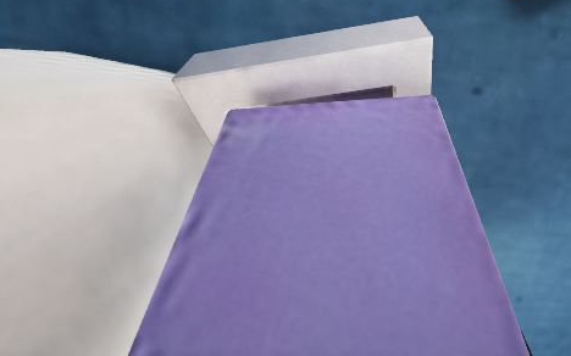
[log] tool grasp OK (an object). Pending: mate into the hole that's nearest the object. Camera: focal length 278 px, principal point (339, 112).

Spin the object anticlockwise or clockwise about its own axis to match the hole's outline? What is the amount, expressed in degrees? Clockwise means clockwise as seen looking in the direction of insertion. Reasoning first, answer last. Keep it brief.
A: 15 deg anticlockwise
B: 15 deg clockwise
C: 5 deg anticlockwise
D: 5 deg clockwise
Across its leading end, its midline runs from (259, 167) to (422, 158)
Matched to the hole, that would run from (261, 170) to (422, 154)
So it's rolled about 5° clockwise
Answer: C

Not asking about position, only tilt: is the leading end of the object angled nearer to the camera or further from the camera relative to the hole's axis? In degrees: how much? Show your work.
If it were straight, the object would be seen about 47° from end-on
It's seen about 54° from end-on
Its back end leans 54 - 47 = 7° further from the camera, so its leading end points nearer to the camera
Answer: Nearer, 7 deg

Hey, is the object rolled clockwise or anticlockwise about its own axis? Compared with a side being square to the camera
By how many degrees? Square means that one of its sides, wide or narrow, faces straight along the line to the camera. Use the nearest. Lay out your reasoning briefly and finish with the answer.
Across its leading end, its midline runs from (259, 167) to (422, 158)
Square to the camera, that would run from (257, 162) to (421, 163)
So it's rolled about 5° anticlockwise
Answer: Anticlockwise, 5 deg

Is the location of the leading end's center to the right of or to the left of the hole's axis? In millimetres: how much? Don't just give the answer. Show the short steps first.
Leading end at (339, 162), hole at (325, 161)
Gap along the axis ≈ 10.5 mm
Pushed straight in, it lands at (339, 145)
Its miss has a component of 13.8 px to the right
Scale that way ≈ 2.14 px/mm
Offset = 13.8 / 2.14 = 6.4 mm
Answer: Right, 6.4 mm

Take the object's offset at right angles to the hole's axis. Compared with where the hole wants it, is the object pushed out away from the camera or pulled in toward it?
Pulled in
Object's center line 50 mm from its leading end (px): (339, 301)
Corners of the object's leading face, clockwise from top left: (229, 105), (435, 92), (413, 201), (279, 207)
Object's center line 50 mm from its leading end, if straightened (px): (341, 294)
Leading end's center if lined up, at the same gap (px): (324, 178)
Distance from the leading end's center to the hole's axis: 12.1 mm
